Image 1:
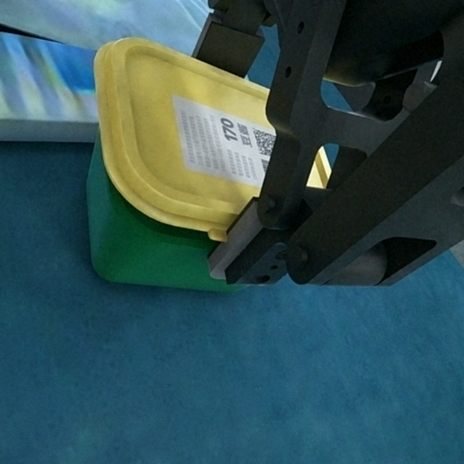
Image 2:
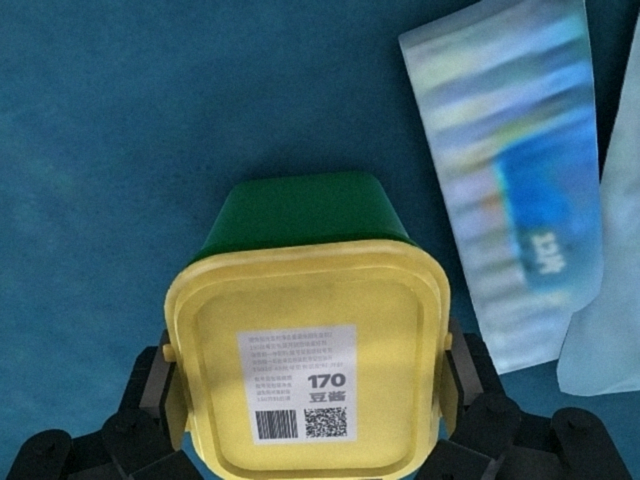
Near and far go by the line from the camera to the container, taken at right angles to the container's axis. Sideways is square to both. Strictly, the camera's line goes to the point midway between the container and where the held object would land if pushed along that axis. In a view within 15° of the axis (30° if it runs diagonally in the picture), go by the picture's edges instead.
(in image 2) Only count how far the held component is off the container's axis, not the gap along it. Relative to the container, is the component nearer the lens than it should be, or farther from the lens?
Nearer
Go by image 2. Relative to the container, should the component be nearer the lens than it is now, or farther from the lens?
Farther
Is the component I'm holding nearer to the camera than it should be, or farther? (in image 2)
It's nearer than it should be.
